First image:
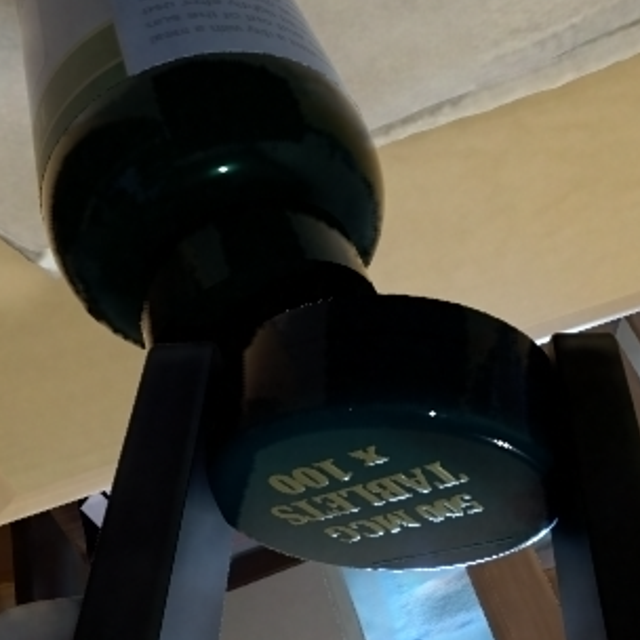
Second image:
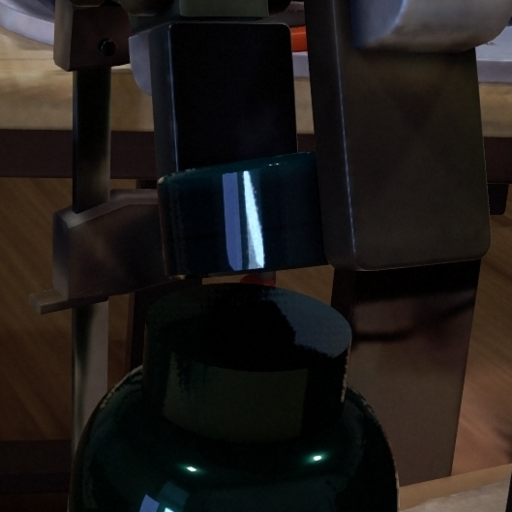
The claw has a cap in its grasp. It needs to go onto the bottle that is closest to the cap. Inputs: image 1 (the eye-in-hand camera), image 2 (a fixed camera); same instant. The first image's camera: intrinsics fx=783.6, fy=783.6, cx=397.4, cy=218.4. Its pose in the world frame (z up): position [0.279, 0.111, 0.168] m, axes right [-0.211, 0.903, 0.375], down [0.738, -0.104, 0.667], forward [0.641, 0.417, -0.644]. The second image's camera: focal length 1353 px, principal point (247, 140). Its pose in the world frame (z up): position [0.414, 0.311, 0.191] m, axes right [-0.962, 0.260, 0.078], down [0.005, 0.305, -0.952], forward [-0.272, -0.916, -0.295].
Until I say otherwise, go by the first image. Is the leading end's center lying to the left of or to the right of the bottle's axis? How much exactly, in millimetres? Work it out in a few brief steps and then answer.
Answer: Leading end at (390, 393), bottle at (271, 343)
Gap along the axis ≈ 14.1 mm
Pushed straight on, it lands at (351, 307)
Its miss has a component of 87.1 px to the right
Scale that way ≈ 7.73 px/mm
Offset = 87.1 / 7.73 = 11.3 mm
So: Right, 11.3 mm
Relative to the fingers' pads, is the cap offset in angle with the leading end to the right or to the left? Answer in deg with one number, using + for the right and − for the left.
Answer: +2
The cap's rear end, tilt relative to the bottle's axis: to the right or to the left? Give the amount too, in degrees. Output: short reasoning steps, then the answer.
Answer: Leading end at (390, 393)
10 mm back along its center line: (387, 472)
If it were straight, that would be at (423, 466)
The difference has a component of 35.5 px to the left
At about 9.02 px/mm, that's 35.5 / 9.02 = 3.9 mm
Its rear end leans asin(3.9 / 10) = 23° that way, so its leading end points to the right
So: Left, 23°
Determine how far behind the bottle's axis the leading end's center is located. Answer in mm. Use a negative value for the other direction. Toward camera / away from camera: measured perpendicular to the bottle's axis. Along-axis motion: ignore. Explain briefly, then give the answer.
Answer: The first image: leading end at (390, 393), bottle at (271, 343)
The second image: leading end at (309, 261), bottle at (249, 324)
Let g be the gap along the axis, d the offset away from the first image's camera, and s the offset to the right in the first image
s ≈ 11.3 mm
In the first image it looks 10.6 mm out along the axis: 0.81 g + 0.58 d - 0.04 s = 10.6
In the second image it looks 9.3 mm out along the axis: 0.91 g - 0.26 d - 0.33 s = 9.3
Solving: g = 14.1 mm, d = -0.7 mm
So: -0.7
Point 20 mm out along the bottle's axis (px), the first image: (319, 478)
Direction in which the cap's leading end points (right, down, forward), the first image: [0.02, -0.72, 0.69]
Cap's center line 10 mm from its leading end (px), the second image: (300, 189)
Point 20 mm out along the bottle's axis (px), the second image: (260, 196)
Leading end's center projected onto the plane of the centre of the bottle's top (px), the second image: (300, 353)
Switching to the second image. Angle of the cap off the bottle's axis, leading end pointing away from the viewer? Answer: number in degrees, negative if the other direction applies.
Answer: -20
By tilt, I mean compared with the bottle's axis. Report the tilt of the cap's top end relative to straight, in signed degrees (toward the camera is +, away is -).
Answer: -20°
